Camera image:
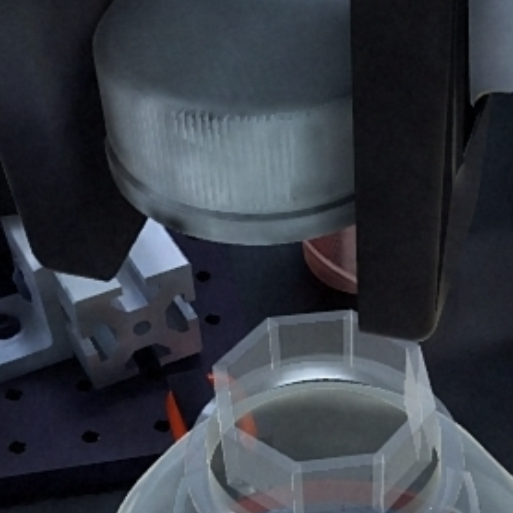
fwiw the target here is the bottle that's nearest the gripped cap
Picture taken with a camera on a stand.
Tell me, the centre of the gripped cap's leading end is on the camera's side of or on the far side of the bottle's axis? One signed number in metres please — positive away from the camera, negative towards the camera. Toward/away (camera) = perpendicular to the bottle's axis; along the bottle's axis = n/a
0.0132
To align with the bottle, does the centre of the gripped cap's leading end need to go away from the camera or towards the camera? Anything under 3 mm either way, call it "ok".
towards
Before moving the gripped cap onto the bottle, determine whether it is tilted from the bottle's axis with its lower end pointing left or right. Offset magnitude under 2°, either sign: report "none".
none
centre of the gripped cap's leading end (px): (263, 149)
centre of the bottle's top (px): (323, 386)
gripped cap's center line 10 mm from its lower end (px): (254, 48)
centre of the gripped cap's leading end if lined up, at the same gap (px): (319, 239)
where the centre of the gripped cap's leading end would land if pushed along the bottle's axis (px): (274, 299)
